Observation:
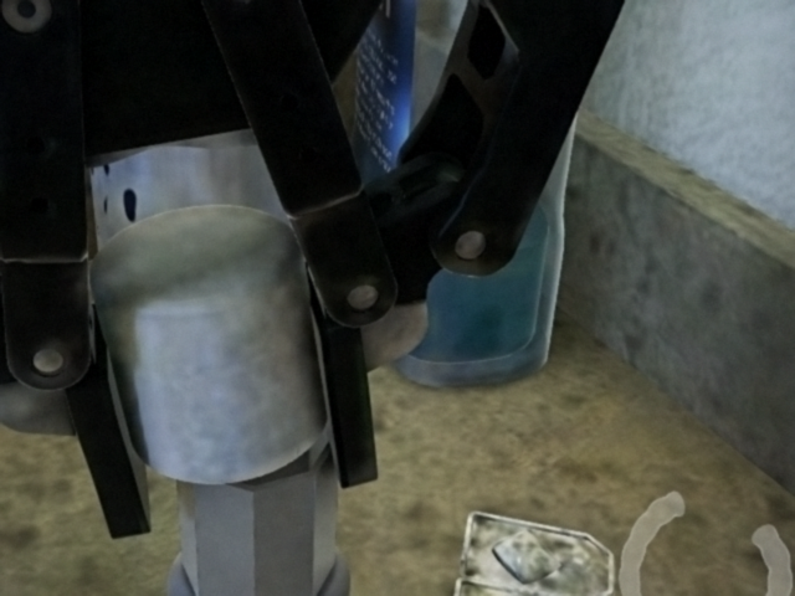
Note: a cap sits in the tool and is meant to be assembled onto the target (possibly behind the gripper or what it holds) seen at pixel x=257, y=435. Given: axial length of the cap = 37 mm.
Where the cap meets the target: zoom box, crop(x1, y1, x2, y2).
crop(0, 90, 440, 530)
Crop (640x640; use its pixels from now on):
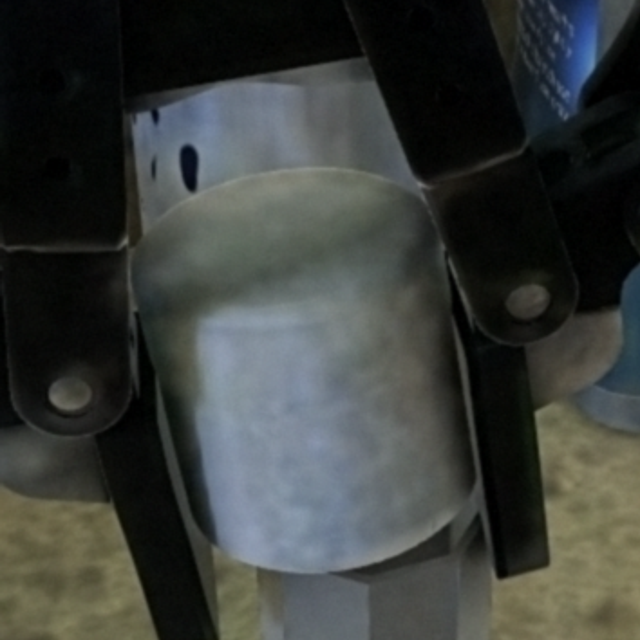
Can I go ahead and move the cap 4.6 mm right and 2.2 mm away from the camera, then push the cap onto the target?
No. Tilt the cap's rear end 7 degrees right, pivoting on its leading end. Then make that move, and guide it straight on.
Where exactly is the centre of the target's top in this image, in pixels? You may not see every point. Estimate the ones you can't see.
x=375, y=502
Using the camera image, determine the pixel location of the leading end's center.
x=337, y=486
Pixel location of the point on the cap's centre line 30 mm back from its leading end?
x=298, y=280
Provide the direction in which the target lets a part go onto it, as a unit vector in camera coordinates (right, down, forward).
[-0.06, 0.84, 0.54]
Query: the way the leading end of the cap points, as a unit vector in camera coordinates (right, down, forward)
[0.07, 0.84, 0.54]
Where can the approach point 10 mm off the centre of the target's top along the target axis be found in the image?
x=374, y=439
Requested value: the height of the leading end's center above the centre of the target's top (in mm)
4.6 mm
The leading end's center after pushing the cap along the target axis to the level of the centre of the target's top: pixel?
x=338, y=515
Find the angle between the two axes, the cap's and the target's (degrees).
7 degrees
